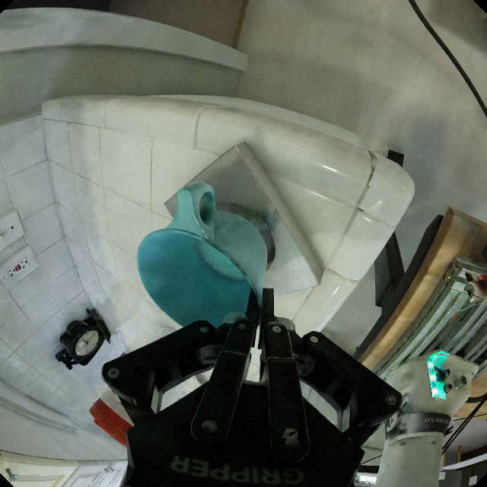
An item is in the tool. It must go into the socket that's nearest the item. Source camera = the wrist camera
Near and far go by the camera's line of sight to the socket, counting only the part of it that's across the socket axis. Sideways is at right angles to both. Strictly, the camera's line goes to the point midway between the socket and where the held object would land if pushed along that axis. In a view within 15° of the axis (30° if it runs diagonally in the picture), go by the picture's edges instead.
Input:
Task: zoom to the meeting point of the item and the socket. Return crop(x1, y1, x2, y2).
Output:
crop(130, 160, 290, 320)
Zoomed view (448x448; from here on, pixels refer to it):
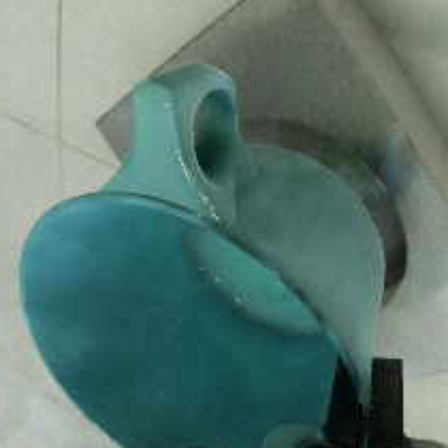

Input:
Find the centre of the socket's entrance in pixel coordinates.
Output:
(293, 229)

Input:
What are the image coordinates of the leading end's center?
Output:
(280, 241)

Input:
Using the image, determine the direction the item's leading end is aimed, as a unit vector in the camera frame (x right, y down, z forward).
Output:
[0.36, -0.51, 0.78]

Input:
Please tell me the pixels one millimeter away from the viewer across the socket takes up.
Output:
2.3

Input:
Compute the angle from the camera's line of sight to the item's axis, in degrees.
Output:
41.0°

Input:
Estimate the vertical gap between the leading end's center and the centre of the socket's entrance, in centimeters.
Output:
1.23 cm

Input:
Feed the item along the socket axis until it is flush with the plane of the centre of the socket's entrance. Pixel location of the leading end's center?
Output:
(298, 223)

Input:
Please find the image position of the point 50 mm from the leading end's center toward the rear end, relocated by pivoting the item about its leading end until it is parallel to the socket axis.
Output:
(190, 338)

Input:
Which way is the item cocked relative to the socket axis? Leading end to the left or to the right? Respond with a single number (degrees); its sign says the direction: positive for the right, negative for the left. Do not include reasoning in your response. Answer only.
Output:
-3.2

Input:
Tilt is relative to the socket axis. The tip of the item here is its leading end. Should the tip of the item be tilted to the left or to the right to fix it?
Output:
The tip should be tilted to the right.

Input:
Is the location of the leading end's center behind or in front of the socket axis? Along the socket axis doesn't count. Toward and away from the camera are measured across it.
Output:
In front

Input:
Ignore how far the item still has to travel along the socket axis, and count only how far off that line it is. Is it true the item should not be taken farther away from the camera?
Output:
No

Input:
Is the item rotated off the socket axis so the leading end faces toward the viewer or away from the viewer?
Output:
Away

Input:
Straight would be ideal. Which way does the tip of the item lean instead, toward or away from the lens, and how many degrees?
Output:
Away from the lens, 2.4°
